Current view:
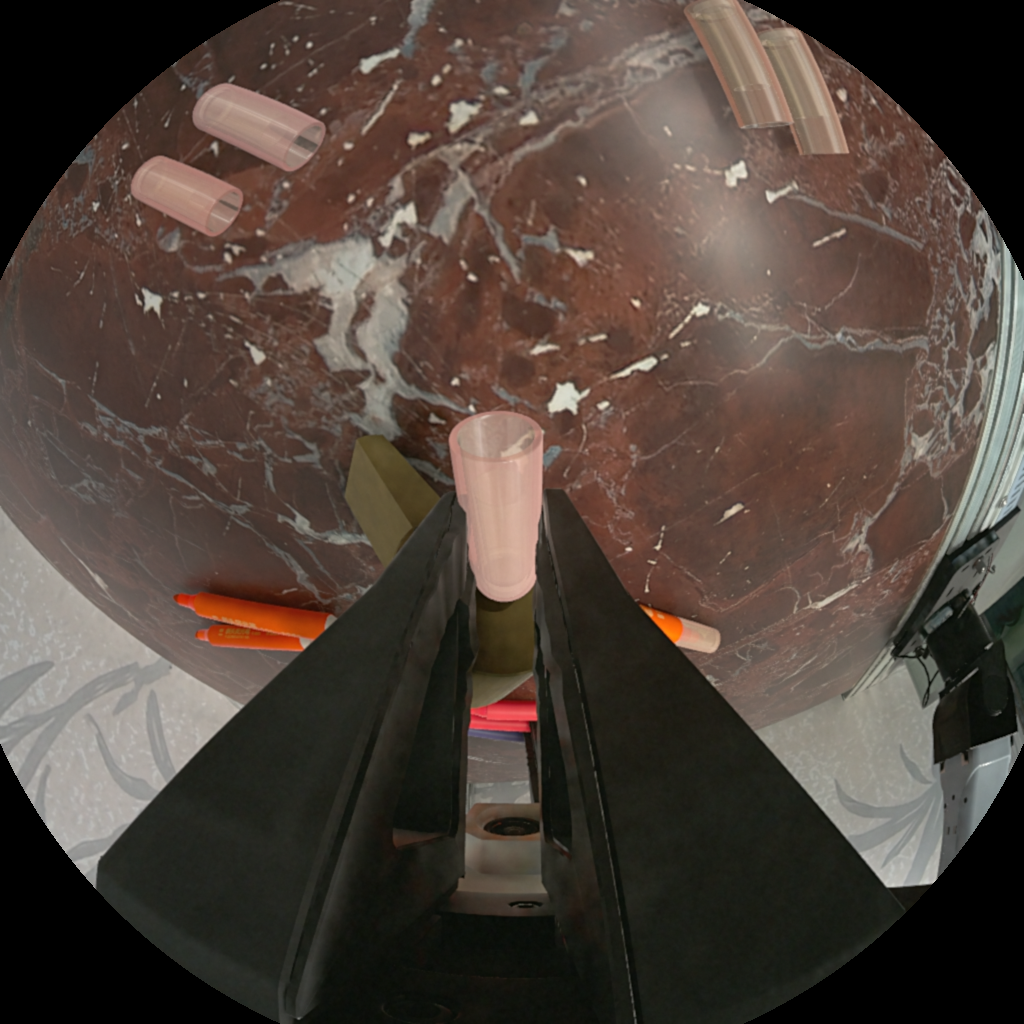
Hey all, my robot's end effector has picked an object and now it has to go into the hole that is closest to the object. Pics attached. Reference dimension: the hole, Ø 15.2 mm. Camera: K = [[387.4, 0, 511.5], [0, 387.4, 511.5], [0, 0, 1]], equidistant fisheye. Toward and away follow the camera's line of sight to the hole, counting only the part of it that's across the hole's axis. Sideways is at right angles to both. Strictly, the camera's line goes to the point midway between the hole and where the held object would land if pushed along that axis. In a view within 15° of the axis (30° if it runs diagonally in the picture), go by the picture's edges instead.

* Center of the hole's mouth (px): (488, 584)
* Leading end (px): (505, 573)
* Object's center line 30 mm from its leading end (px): (497, 463)
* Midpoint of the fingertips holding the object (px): (504, 516)
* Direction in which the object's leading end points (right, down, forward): [0.03, 0.70, 0.71]
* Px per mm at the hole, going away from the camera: 3.1
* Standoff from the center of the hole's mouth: 9.5 mm
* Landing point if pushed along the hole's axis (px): (488, 596)

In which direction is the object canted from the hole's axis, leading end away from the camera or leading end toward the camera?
Away

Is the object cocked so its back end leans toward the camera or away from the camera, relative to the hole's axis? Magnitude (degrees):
Toward, 15 degrees

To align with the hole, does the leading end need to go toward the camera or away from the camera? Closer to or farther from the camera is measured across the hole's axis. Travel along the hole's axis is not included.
Away

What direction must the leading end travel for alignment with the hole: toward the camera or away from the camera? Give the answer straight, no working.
Away

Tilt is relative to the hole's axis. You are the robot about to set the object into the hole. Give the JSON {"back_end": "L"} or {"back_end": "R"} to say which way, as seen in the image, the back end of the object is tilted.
{"back_end": "L"}

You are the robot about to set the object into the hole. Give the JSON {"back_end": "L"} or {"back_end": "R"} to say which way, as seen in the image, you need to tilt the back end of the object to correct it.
{"back_end": "R"}
